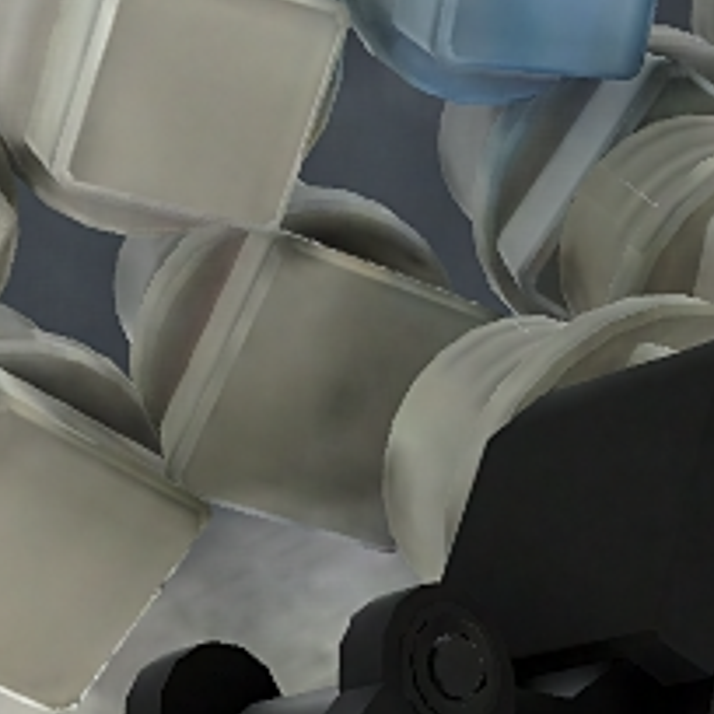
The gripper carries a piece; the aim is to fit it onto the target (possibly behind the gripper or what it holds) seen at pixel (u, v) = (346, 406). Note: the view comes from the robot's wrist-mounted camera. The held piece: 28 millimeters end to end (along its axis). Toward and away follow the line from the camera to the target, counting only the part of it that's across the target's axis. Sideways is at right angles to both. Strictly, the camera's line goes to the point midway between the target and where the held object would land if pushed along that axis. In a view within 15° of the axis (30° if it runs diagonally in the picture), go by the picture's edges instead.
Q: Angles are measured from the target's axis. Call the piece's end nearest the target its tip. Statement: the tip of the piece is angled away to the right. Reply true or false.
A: false
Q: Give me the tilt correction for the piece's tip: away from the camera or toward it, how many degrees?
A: Toward the camera, 4°
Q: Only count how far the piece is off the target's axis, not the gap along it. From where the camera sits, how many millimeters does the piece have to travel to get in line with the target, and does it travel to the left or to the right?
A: 6 mm, to the left
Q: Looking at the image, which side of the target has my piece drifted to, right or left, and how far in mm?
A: Right, 6 mm
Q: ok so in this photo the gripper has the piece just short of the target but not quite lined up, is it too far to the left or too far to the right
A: too far to the right
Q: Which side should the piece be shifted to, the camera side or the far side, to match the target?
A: The far side, 2 mm.
